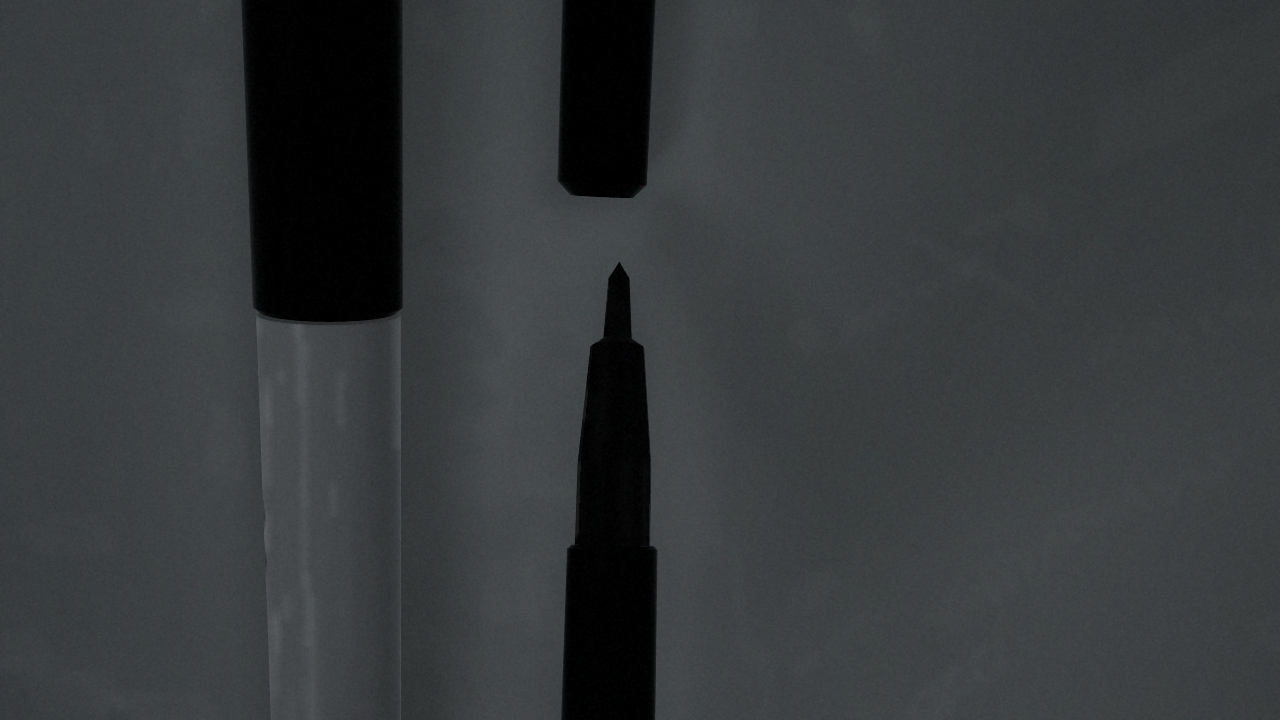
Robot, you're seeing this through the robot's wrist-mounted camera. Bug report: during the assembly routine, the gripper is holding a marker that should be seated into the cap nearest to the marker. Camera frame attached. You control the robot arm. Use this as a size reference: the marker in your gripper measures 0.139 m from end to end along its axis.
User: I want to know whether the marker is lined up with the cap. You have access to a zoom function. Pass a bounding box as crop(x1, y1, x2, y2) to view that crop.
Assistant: crop(450, 70, 840, 460)
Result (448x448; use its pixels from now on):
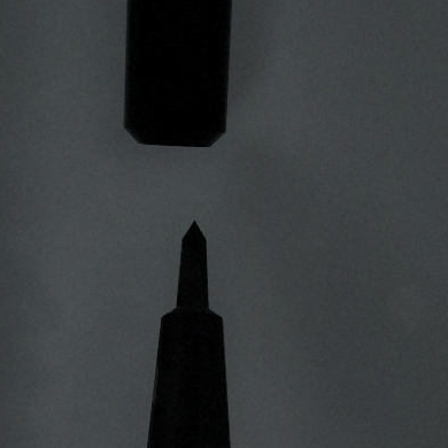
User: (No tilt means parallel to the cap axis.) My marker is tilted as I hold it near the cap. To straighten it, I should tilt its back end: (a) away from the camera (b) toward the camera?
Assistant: a
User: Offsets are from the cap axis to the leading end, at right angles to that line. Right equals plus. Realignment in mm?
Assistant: -2.3 mm
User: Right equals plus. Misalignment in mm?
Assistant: 2.3 mm
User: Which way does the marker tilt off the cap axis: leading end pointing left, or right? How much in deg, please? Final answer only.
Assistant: left, 1°
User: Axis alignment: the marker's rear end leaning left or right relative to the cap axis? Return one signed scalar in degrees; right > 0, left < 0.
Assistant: 1
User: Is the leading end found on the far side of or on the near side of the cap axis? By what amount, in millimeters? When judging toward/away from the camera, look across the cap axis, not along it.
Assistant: Can't tell exactly from this view: somewhere between 7.0 mm to the near side and 14.0 mm to the far side. A closer look or another angle would help.
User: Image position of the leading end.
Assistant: (194, 220)
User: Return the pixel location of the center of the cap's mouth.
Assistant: (174, 145)
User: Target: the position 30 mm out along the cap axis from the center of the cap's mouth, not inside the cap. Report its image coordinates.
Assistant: (163, 434)
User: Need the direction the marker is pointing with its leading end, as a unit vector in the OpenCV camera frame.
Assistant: [0.02, -0.98, 0.21]
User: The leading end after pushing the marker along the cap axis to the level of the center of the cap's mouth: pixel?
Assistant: (197, 146)
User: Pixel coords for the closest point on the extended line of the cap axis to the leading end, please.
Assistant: (171, 217)
